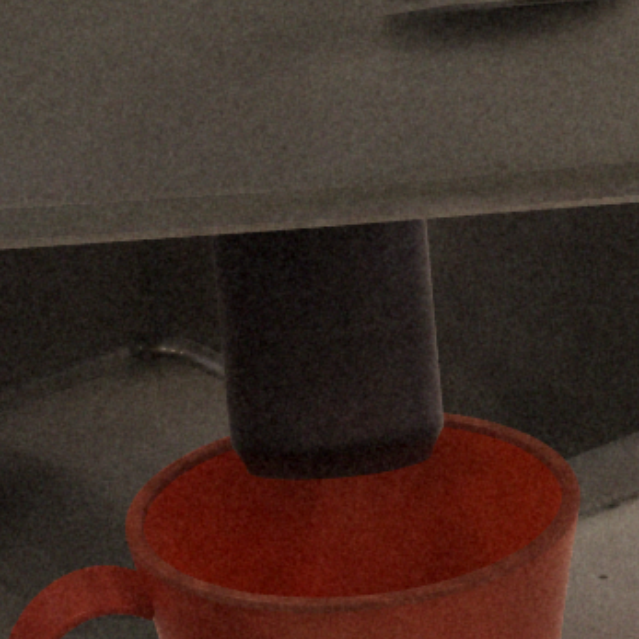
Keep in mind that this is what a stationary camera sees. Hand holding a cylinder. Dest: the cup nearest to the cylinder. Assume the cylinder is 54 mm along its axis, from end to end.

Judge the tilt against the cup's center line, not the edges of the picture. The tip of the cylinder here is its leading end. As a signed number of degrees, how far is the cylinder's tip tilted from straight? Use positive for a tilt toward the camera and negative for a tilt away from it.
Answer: +15°

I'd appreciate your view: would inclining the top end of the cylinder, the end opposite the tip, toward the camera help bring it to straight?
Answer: Yes

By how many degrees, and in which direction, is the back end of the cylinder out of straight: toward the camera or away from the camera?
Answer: 15°, away from the camera

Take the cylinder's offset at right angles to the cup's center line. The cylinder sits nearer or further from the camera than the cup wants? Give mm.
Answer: Further, 4 mm.

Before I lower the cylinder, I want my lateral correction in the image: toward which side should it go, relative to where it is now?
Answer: The right.
